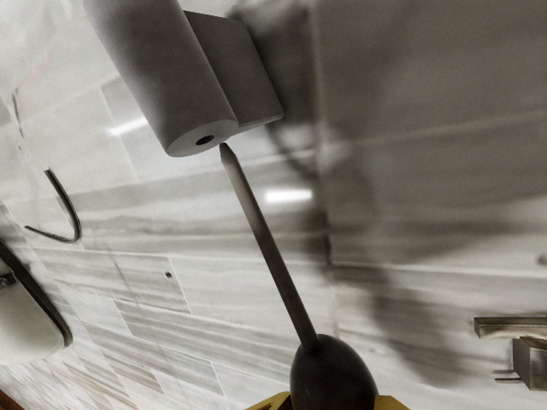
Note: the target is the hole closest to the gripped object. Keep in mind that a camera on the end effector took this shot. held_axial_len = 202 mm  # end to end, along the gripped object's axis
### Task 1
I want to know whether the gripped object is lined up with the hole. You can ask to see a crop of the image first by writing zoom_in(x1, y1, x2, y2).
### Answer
zoom_in(170, 100, 270, 200)
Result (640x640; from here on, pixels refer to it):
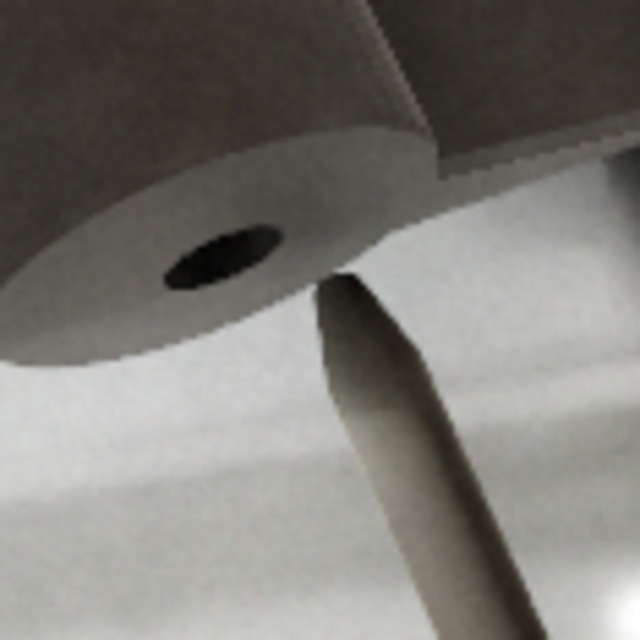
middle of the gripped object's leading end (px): (336, 287)
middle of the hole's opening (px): (224, 259)
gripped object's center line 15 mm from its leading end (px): (429, 498)
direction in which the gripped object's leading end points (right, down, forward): [-0.41, -0.91, 0.10]
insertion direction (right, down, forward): [-0.44, -0.88, -0.17]
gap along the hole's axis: 2.9 mm
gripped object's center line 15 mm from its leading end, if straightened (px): (449, 502)
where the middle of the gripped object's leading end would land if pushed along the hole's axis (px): (314, 244)
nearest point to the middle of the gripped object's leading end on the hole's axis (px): (249, 305)
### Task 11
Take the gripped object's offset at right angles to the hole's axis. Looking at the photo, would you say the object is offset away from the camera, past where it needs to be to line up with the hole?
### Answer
Yes
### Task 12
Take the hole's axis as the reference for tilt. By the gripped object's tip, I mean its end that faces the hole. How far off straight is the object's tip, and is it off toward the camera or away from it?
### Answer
15°, away from the camera
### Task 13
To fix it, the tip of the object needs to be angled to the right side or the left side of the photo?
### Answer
It needs to be angled to the left side.
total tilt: 16°
